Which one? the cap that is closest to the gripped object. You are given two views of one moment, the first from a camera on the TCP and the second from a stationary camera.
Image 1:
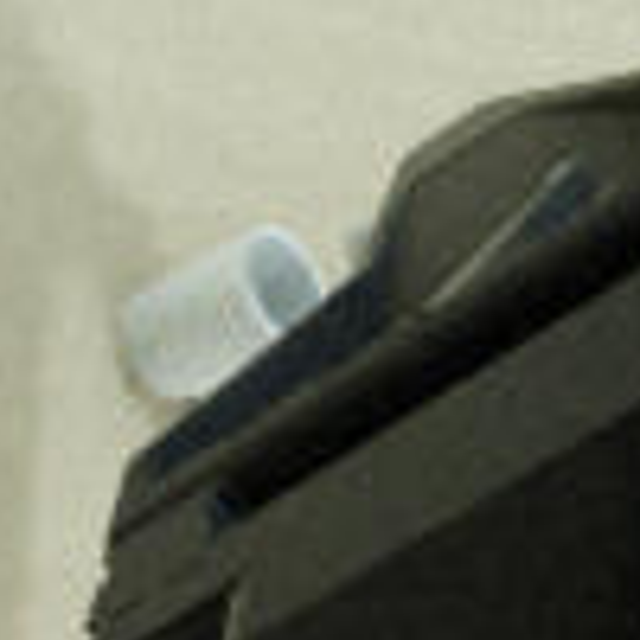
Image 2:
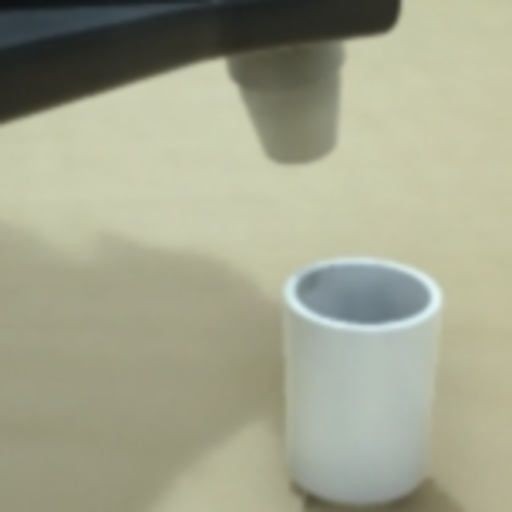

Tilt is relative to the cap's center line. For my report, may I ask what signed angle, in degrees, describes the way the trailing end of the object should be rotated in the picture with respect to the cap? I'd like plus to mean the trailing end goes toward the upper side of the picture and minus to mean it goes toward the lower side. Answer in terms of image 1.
+6.3°
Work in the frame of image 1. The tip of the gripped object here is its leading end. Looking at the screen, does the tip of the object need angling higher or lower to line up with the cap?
Lower
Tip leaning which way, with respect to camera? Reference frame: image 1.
Away from the camera.
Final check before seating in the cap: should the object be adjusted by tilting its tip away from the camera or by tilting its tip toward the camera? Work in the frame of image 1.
It should be adjusted by tilting its tip 12.8° toward the camera.
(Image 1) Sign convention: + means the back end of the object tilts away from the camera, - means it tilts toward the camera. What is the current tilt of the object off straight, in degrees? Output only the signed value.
-12.8
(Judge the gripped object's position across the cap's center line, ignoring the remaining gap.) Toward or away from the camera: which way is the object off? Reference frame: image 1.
Toward the camera
